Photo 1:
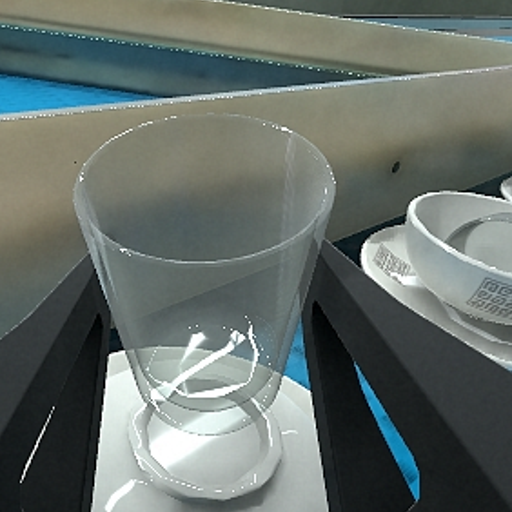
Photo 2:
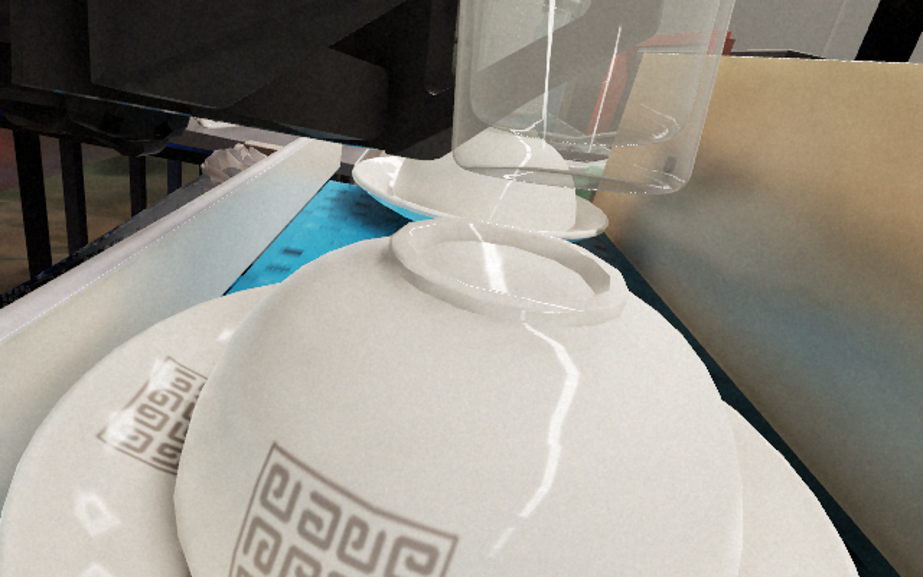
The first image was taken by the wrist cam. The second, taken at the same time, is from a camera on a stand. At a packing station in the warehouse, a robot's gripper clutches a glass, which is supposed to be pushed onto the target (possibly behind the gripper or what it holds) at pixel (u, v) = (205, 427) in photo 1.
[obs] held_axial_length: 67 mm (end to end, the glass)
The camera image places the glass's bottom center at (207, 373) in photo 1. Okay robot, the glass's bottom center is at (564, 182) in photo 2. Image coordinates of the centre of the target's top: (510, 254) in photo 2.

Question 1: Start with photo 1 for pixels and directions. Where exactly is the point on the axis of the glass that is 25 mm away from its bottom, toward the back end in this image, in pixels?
(206, 317)
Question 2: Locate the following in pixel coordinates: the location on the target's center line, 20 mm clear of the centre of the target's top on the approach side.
(215, 379)
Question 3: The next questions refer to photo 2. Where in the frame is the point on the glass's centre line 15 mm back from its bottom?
(577, 94)
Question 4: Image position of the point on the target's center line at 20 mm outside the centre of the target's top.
(535, 149)
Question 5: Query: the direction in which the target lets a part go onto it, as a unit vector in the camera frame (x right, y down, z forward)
[-0.19, 0.90, 0.38]
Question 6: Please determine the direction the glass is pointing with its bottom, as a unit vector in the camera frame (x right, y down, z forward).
[-0.12, 0.98, 0.15]
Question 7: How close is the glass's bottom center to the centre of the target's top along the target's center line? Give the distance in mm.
16 mm
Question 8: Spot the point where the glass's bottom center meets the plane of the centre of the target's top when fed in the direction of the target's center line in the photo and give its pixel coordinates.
(541, 265)
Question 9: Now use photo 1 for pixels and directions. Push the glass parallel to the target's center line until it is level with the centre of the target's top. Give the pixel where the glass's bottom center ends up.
(200, 410)
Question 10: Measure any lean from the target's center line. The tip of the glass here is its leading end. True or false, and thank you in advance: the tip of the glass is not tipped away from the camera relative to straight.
False
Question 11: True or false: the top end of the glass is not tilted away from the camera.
True
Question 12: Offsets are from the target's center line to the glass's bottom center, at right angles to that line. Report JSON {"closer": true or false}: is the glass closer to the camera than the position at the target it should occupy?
{"closer": false}
